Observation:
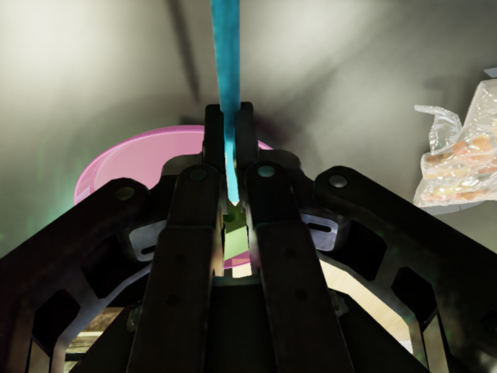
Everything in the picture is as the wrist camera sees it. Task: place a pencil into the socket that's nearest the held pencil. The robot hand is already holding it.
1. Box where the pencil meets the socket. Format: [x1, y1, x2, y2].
[180, 150, 280, 250]
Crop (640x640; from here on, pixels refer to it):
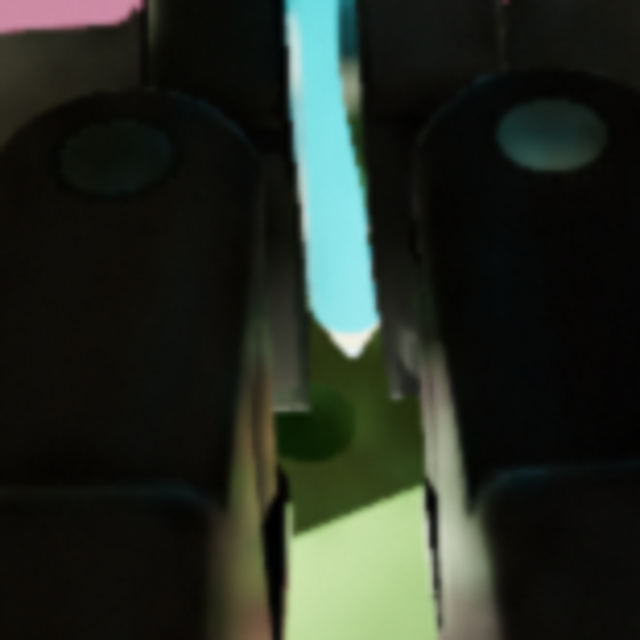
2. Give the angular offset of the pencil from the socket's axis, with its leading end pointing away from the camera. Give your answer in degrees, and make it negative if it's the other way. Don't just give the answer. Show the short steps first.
If it were straight, the pencil would be seen about 38° from end-on
It's seen about 20° from end-on
Its tail end leans 38 - 20 = 18° toward the camera, so its leading end points away from the camera
So: 18
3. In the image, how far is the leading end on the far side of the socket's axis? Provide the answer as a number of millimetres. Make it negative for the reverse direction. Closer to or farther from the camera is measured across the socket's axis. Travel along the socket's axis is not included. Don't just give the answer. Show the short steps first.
Leading end at (352, 352), socket at (307, 420)
Gap along the axis ≈ 15.2 mm
Pushed straight in, it lands at (332, 443)
Its miss has a component of 17.2 px toward the camera
Scale that way ≈ 8.04 px/mm
Offset = 17.2 / 8.04 = 2.1 mm
So: -2.1
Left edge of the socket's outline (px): (258, 410)
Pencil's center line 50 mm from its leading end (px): (341, 124)
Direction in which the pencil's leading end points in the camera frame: [-0.02, 0.39, 0.92]
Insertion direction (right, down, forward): [-0.16, 0.64, 0.75]
